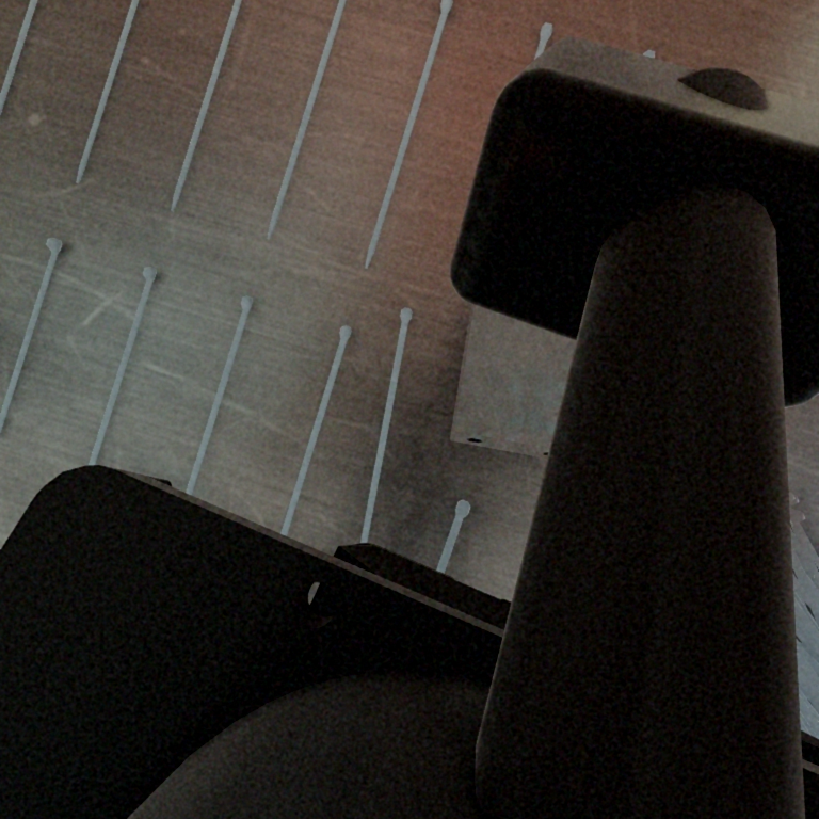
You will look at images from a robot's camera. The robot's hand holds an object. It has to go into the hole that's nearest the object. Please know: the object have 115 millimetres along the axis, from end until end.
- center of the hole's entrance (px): [474, 440]
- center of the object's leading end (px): [465, 500]
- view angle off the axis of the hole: 76°
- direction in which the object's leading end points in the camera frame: [0.37, -0.87, 0.32]
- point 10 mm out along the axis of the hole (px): [470, 469]
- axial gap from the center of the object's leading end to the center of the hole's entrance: 19.9 mm
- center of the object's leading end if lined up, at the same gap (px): [466, 498]
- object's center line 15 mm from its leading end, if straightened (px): [459, 546]
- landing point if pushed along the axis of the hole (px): [473, 444]

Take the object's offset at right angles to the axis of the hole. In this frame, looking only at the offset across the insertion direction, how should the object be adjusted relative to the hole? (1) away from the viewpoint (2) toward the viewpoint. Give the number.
2

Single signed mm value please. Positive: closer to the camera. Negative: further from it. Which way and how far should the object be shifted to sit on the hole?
5.9

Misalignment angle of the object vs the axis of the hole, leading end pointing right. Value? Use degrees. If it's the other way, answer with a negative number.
+11

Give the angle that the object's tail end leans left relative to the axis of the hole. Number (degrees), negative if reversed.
+11
